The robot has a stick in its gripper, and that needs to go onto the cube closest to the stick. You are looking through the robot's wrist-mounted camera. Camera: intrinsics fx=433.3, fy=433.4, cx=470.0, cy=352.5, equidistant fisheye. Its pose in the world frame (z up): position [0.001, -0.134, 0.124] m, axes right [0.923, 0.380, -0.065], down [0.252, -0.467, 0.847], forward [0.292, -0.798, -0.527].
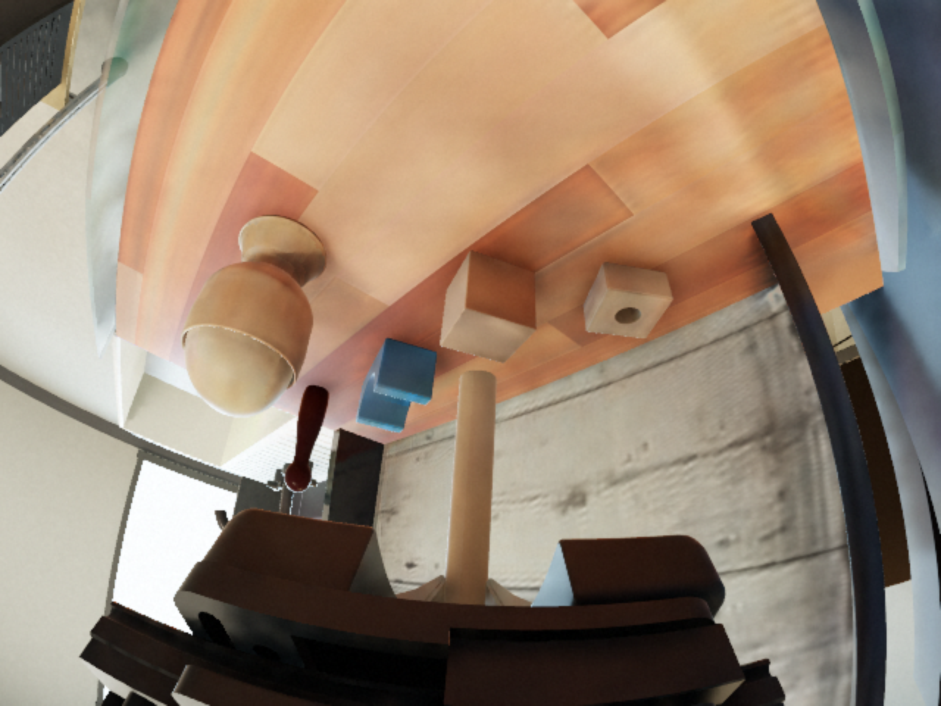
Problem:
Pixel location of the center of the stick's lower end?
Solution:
[478, 378]

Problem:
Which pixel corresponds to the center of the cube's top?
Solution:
[486, 338]

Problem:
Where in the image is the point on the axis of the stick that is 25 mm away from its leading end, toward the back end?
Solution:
[475, 434]

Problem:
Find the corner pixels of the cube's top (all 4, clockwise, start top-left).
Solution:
[464, 307], [537, 330], [504, 364], [438, 346]

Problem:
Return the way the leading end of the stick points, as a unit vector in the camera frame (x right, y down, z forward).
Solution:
[0.05, -0.86, 0.50]

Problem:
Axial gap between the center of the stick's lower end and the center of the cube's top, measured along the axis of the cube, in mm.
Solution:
7 mm

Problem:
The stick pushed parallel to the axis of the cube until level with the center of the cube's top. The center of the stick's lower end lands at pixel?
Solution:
[479, 364]

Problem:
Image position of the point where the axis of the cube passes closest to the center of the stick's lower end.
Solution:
[485, 353]

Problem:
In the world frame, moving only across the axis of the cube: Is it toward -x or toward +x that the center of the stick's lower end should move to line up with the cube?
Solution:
-x

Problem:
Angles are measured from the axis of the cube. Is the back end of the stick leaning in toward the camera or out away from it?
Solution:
away

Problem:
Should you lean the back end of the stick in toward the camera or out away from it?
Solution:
toward

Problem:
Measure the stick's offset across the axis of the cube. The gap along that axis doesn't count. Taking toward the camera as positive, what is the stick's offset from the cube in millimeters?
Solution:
-20 mm

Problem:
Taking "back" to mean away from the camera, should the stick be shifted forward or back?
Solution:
forward

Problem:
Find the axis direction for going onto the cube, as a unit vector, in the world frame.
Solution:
[0.00, 0.00, -1.00]

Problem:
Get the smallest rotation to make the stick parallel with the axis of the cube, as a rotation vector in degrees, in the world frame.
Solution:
[-1, -2, 0]

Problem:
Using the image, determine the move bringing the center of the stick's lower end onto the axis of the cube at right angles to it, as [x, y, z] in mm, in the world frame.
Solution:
[-5.4, 19.5, 0.0]
